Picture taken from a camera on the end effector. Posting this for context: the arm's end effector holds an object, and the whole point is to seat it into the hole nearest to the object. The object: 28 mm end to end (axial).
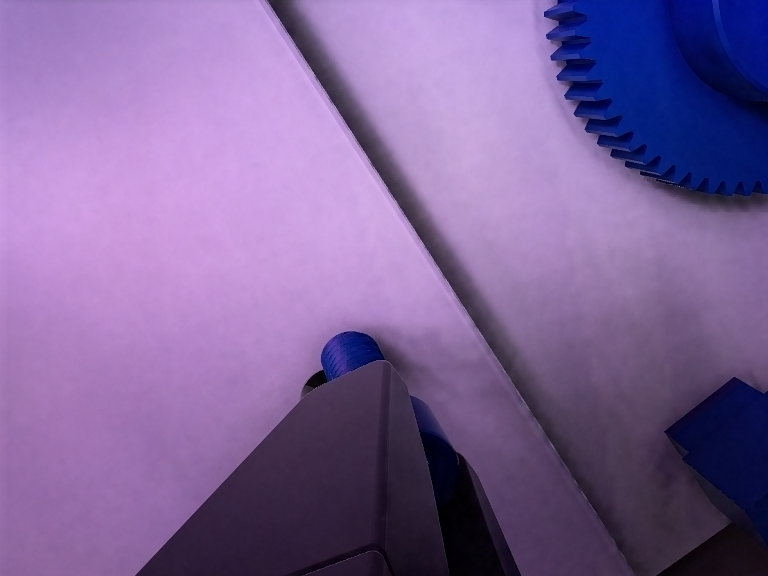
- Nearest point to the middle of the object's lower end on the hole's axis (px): (335, 404)
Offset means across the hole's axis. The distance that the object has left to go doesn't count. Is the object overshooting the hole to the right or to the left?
right
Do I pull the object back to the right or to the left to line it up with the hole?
left
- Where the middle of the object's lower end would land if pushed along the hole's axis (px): (347, 349)
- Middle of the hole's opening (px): (333, 397)
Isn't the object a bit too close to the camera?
Yes
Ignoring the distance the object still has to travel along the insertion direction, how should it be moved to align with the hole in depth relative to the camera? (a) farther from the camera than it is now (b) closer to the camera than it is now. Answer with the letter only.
a
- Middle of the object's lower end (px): (349, 355)
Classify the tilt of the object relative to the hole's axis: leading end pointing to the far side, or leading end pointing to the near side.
Near side
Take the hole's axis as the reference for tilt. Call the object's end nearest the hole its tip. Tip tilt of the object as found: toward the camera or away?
As found, the tip is tilted 7° toward the camera.
